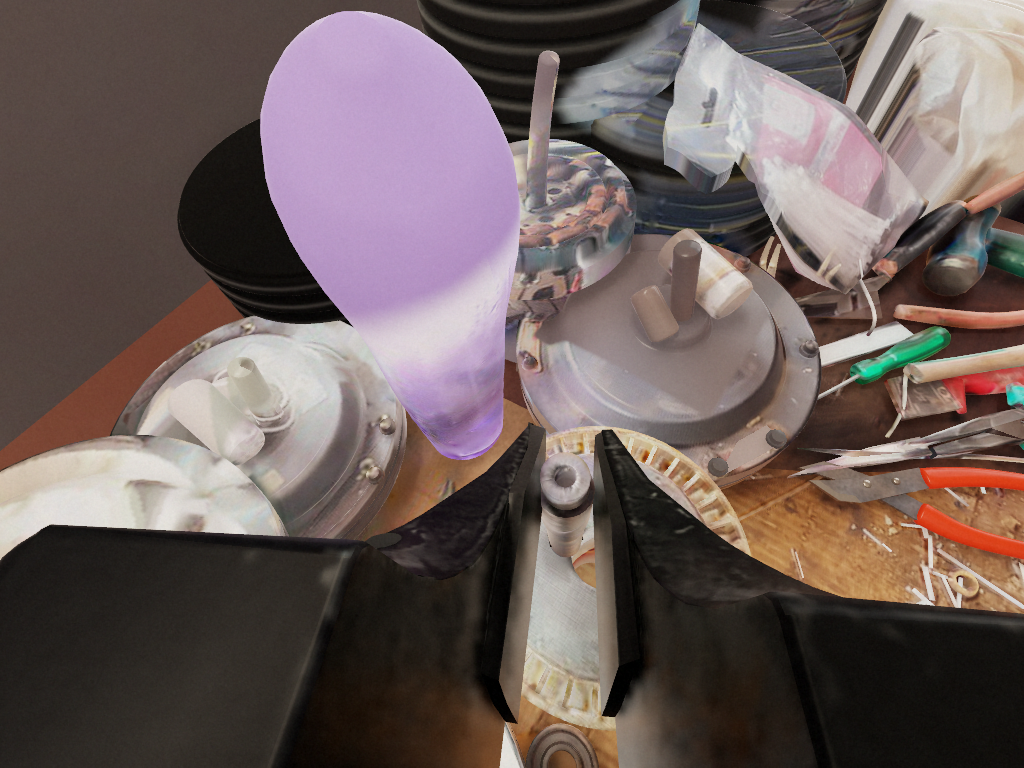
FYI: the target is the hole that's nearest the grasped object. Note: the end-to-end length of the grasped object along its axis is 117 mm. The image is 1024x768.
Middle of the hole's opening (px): (602,556)
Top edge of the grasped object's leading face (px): (564,524)
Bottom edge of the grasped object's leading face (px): (566,557)
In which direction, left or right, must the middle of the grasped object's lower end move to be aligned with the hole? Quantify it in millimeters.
Right, 16 mm
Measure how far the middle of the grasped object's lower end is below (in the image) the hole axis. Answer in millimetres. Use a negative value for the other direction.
-7
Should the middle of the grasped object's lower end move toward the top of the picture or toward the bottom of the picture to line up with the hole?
Down
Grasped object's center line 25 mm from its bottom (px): (565,532)
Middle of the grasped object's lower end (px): (565,541)
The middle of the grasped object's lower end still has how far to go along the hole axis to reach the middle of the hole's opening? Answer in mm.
Can't tell exactly when looking along the axis: about 0 to 8 mm. A look from the side would help.
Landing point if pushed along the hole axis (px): (565,541)
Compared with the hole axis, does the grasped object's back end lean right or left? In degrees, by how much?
Left, 1°
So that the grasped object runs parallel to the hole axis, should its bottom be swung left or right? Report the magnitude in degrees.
Left, 1°
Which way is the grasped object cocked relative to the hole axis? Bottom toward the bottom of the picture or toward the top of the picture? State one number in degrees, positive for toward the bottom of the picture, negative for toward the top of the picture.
-6
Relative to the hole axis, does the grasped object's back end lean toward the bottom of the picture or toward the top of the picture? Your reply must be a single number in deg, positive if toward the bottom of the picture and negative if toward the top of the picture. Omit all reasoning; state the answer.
6
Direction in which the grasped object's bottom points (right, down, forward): [0.10, 0.41, 0.91]
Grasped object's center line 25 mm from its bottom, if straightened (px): (565,526)
